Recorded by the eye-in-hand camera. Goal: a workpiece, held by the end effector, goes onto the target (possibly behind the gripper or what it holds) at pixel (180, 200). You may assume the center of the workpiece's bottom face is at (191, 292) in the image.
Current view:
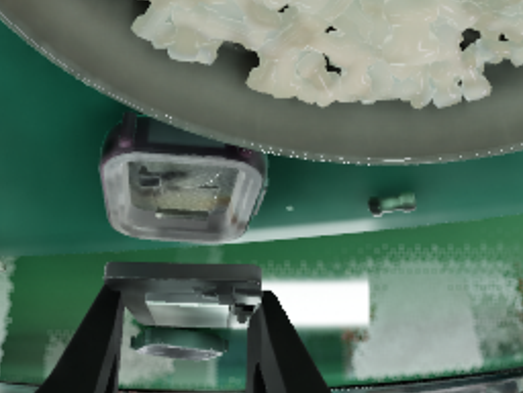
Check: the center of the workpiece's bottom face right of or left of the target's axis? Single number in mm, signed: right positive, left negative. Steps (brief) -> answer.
Leading end at (191, 292), target at (180, 200)
Gap along the axis ≈ 22.4 mm
Pushed straight on, it lands at (196, 197)
Its miss has a component of 15.6 px right
Scale that way ≈ 4.39 px/mm
Offset = 15.6 / 4.39 = 3.6 mm
Answer: 3.6
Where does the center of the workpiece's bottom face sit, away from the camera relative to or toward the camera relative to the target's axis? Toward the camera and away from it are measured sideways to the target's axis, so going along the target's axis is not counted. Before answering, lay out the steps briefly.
Leading end at (191, 292), target at (180, 200)
Gap along the axis ≈ 22.4 mm
Pushed straight on, it lands at (196, 197)
Its miss has a component of 4.2 px toward the camera
Scale that way ≈ 1.96 px/mm
Offset = 4.2 / 1.96 = 2.1 mm
Answer: toward
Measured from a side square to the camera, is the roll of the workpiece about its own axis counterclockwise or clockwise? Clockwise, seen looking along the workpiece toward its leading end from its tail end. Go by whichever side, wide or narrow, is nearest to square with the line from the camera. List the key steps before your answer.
Across its leading end, its midline runs from (124, 290) to (261, 293)
Square to the camera, that would run from (123, 287) to (260, 295)
So it's rolled about 7° counterclockwise
Answer: counterclockwise
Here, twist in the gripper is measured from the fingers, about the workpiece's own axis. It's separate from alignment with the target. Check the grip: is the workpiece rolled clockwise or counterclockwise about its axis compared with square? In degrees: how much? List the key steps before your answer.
Across its leading end, its midline runs from (124, 290) to (261, 293)
Square in the fingers, that would run from (122, 286) to (260, 296)
So it's rolled about 10° counterclockwise
Answer: counterclockwise, 10°
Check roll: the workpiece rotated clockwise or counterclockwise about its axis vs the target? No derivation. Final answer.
counterclockwise
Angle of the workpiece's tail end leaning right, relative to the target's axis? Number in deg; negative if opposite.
-1
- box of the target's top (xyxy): [114, 154, 251, 235]
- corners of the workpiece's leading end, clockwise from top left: (101, 260), (262, 263), (260, 315), (141, 312)
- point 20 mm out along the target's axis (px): (175, 283)
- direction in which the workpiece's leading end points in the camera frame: [0.05, -0.88, 0.48]
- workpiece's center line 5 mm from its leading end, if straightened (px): (190, 315)
